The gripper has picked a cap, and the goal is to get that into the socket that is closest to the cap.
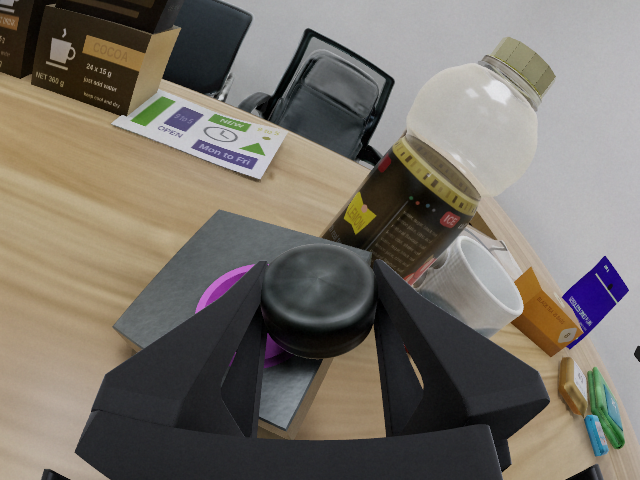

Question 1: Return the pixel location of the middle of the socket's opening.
[254, 311]

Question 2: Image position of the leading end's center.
[318, 311]

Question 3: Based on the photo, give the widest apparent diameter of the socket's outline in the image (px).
108

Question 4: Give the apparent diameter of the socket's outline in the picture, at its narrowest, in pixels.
89

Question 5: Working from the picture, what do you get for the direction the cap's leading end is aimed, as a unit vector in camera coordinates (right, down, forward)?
[0.01, 0.78, 0.63]

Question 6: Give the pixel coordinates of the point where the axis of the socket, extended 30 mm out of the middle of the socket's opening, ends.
[239, 264]

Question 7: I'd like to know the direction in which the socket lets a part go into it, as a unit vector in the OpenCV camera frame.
[0.03, 0.72, 0.69]

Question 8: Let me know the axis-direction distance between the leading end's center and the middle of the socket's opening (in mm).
10.8

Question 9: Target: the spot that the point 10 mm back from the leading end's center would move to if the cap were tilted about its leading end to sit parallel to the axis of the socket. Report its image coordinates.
[318, 296]

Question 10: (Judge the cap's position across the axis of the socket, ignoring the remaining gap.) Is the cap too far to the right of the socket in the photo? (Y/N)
Y

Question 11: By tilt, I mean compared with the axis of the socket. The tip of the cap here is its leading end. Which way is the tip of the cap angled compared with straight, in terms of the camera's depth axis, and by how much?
Toward the camera, 4.5°

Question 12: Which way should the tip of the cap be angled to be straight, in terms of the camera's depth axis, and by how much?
Away from the camera, 4.5°

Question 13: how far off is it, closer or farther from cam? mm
closer, 13.5 mm

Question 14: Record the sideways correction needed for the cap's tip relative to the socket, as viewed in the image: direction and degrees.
Right, 2.0°
